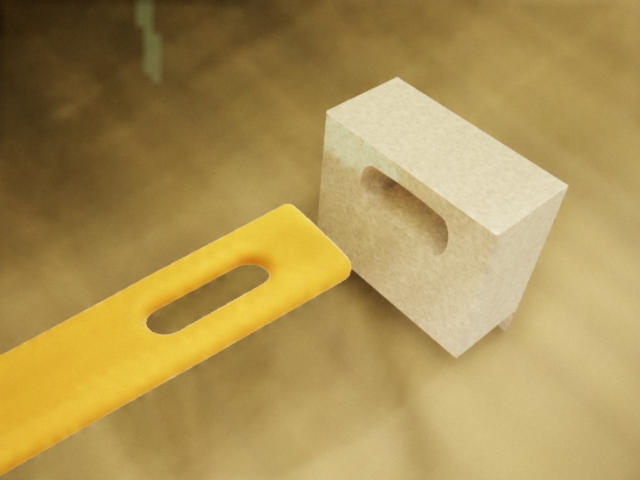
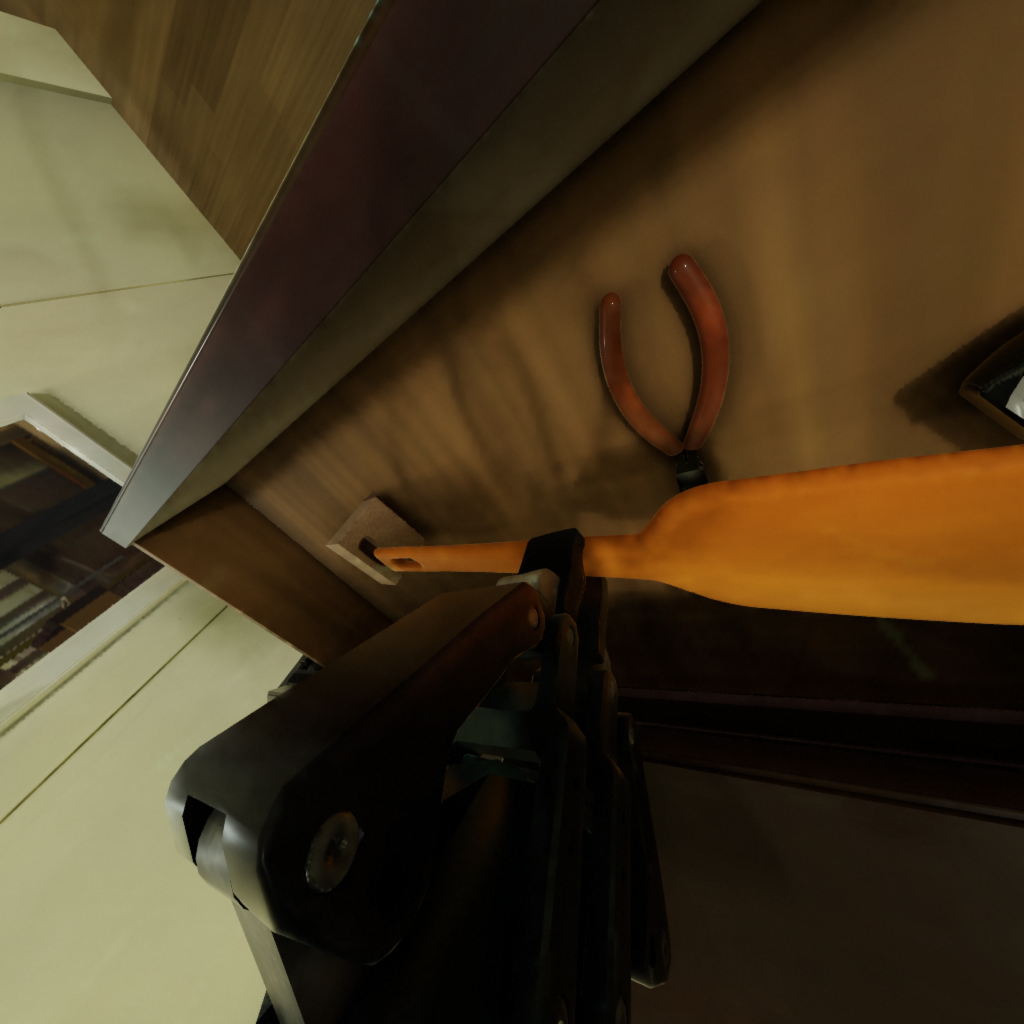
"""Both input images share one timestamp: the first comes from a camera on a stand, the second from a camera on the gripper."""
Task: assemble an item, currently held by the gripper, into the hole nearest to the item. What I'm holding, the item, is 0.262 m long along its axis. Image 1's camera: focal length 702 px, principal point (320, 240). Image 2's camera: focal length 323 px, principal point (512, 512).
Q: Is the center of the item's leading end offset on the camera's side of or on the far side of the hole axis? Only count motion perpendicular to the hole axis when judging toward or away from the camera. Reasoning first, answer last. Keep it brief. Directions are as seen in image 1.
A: Image 1: leading end at (321, 235), hole at (402, 209)
Image 2: leading end at (385, 559), hole at (376, 551)
Let g be the gap along the axis, d the offset away from image 1's camera, and s the offset downward in image 1
s ≈ -4.2 mm
In image 1 it looks 17.2 mm out along the axis: 0.8 g + 0.6 d + 0.01 s = 17.2
In image 2 it looks 5.9 mm out along the axis: 0.4 g + 0.87 d - 0.27 s = 5.9
Solving: g = 26.6 mm, d = -6.8 mm
Answer: camera's side
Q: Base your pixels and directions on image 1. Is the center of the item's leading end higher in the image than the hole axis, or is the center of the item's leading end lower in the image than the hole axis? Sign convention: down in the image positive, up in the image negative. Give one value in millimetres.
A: -4.2
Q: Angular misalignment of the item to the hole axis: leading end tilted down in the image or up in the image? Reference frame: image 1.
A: down
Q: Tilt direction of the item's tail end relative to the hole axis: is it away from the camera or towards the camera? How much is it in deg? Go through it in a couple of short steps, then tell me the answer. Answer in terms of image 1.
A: If it were straight, the item would be seen about 60° from end-on
It's seen about 63° from end-on
Its tail end leans 63 - 60 = 3° away from the camera, so its leading end points towards the camera
Answer: 3 degrees away
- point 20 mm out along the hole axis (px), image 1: (340, 247)
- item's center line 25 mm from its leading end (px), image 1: (220, 290)
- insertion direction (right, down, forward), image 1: [0.75, -0.45, 0.49]
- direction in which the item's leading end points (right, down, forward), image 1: [0.79, -0.42, 0.45]
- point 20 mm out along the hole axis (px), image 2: (388, 550)
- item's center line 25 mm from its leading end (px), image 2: (406, 560)
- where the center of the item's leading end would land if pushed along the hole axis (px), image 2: (369, 560)
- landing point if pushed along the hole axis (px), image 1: (408, 184)
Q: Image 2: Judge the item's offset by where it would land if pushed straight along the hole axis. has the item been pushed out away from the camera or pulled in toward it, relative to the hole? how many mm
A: pulled in toward the camera, 5.0 mm
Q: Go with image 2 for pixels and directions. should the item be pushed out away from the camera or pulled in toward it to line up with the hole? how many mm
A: pushed out away from the camera, 5.0 mm
